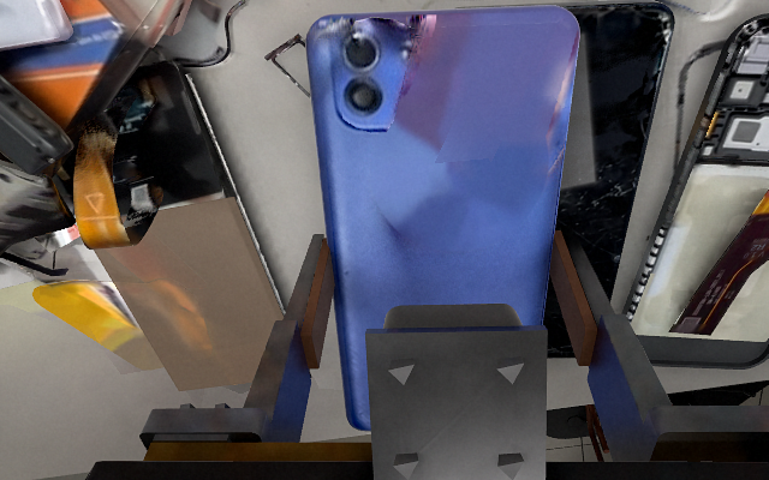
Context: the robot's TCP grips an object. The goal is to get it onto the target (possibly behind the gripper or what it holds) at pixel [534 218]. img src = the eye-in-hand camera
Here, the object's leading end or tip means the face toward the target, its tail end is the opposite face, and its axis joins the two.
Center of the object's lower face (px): (438, 256)
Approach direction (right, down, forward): [0.03, -0.55, 0.83]
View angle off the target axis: 34°

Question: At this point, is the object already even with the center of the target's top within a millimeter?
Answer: No
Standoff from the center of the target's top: 0.0319 m
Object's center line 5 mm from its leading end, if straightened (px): (438, 265)
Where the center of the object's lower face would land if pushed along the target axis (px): (434, 210)
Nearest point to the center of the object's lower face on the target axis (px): (551, 265)

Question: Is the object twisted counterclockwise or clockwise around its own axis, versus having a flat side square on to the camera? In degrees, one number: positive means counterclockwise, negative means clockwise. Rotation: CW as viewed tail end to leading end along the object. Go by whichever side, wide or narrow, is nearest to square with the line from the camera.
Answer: -4

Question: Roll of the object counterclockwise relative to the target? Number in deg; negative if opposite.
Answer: 0

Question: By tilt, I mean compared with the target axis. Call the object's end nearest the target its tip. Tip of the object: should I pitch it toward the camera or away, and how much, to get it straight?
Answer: Toward, 4°

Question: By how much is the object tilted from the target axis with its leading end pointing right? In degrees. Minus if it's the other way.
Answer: -1

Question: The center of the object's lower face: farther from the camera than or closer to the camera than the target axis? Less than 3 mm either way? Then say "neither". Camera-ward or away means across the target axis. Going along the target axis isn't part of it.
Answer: Closer
